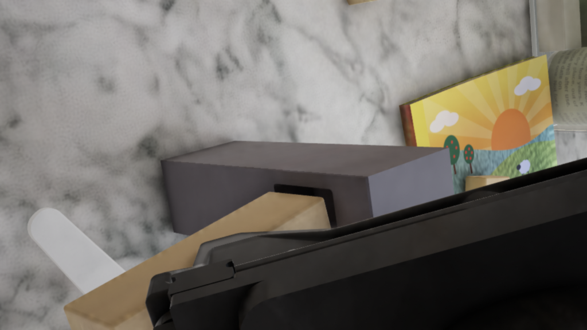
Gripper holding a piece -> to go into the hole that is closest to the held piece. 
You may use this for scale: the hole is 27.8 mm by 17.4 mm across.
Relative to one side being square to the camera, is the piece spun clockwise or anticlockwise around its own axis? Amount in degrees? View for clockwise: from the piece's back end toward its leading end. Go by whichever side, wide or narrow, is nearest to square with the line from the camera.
26° clockwise
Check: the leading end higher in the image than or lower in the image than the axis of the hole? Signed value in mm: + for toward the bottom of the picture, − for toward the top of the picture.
0.0
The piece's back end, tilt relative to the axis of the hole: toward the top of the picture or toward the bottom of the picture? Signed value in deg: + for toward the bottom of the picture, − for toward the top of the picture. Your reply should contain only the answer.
+9
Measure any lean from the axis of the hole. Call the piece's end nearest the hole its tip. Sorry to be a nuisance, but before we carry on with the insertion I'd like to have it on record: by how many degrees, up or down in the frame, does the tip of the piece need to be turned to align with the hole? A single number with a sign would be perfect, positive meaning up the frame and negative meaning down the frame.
-9°
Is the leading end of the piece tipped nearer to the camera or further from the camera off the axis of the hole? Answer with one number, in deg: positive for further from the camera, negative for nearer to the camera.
0
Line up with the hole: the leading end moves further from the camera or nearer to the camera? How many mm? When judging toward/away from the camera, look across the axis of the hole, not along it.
2.0 mm further
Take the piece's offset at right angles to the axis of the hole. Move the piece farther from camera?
Yes
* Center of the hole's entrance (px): (305, 212)
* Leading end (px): (301, 214)
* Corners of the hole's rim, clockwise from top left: (273, 183), (332, 189), (339, 244), (281, 233)
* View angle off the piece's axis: 52°
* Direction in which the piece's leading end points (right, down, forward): [0.68, -0.37, 0.63]
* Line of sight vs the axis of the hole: 51°
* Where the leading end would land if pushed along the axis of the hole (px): (308, 211)
